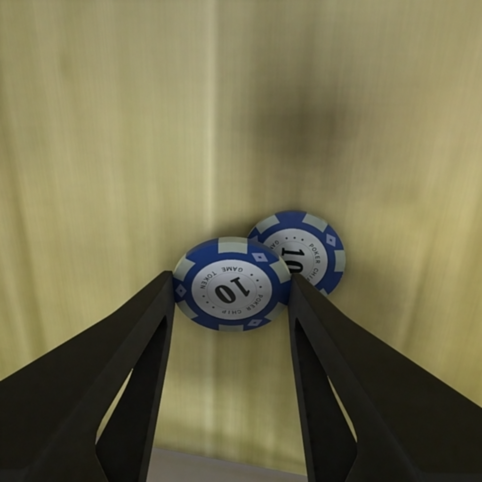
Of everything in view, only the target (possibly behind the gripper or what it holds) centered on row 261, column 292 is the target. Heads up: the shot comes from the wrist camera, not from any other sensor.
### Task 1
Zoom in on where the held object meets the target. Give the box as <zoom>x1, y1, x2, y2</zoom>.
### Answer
<zoom>120, 140, 420, 440</zoom>
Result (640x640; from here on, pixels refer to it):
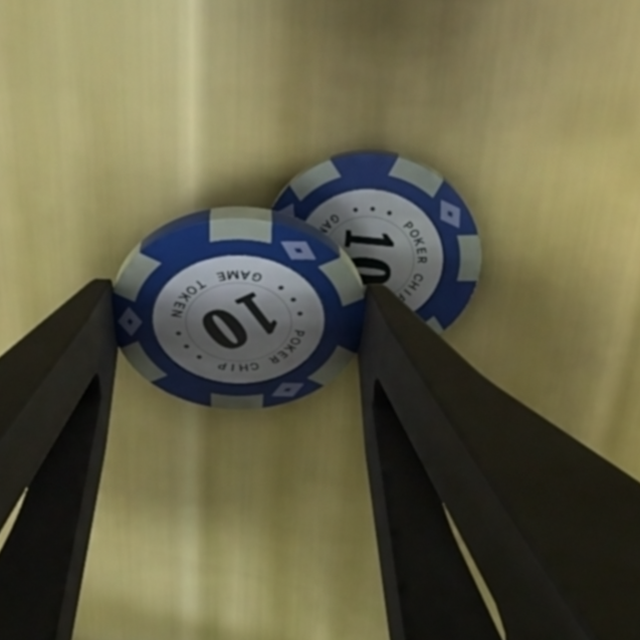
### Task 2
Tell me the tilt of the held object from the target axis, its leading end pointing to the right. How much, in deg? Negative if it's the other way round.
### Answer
-13
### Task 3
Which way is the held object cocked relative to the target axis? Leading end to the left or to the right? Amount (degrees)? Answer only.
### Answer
13° left
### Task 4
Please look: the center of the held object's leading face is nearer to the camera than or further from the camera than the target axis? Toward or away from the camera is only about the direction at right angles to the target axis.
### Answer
Further
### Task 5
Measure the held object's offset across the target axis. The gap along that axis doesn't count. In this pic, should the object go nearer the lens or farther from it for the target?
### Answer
Nearer
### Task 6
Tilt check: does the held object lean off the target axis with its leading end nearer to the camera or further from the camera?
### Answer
Nearer
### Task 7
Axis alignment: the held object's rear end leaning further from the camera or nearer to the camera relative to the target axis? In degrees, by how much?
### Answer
12° further
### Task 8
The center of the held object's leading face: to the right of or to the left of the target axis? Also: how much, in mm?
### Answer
18.8 mm left
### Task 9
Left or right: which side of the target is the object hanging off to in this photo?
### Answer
left
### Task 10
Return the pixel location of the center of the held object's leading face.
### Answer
[239, 310]
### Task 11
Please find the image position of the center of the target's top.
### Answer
[367, 259]
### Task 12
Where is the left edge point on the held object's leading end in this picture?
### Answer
[113, 293]
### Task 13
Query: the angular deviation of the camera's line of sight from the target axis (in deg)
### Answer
23
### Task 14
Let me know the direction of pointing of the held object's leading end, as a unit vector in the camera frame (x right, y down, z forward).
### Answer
[0.00, -0.56, 0.83]
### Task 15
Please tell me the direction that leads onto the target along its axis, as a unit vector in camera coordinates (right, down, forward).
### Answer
[0.18, -0.33, 0.93]
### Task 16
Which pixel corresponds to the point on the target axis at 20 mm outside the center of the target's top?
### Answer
[362, 307]
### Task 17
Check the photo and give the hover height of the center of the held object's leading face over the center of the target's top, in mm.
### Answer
22.5
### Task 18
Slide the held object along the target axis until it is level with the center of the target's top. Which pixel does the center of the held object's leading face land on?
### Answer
[263, 256]
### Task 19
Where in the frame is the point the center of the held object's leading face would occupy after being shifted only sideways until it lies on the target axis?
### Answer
[361, 314]
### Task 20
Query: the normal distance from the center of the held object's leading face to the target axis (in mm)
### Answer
19.6
